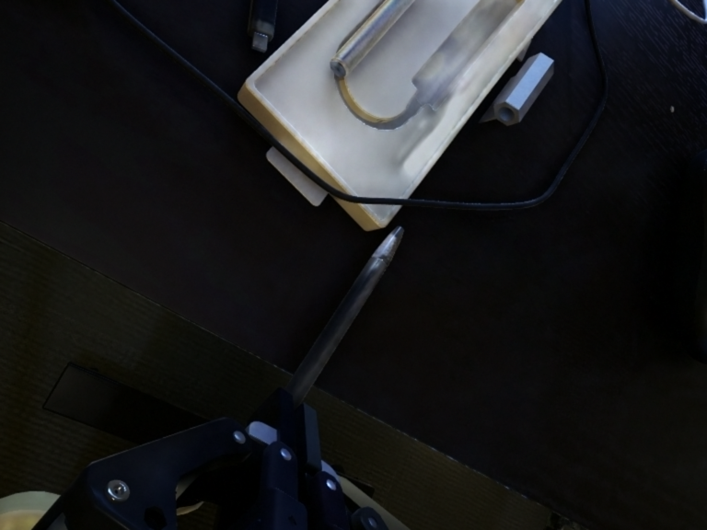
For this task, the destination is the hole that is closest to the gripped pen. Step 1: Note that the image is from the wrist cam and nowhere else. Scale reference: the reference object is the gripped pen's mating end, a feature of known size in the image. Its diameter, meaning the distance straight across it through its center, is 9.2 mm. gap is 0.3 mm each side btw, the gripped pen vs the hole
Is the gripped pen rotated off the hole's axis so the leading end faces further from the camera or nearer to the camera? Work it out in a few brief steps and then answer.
Leading end at [400, 228]
50 mm back along its center line: [348, 310]
If it were straight, that would be at [342, 307]
The difference has a component of 0.7 px nearer to the camera
At about 0.54 px/mm, that's 0.7 / 0.54 = 1.3 mm
Its rear end leans asin(1.3 / 50) = 1° that way, so its leading end points further from the camera
Answer: further

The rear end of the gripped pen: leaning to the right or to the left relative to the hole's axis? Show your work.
Leading end at [400, 228]
50 mm back along its center line: [348, 310]
If it were straight, that would be at [342, 307]
The difference has a component of 6.2 px to the right
At about 2.16 px/mm, that's 6.2 / 2.16 = 2.9 mm
Its rear end leans asin(2.9 / 50) = 3° that way, so its leading end points to the left
Answer: right
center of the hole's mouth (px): [506, 114]
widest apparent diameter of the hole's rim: 18 px
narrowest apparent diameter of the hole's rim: 13 px
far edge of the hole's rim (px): [502, 119]
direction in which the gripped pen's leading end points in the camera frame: [0.52, -0.78, 0.35]
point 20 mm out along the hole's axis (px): [489, 137]
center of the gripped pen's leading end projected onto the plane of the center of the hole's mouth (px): [492, 105]
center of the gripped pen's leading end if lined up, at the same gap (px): [416, 239]
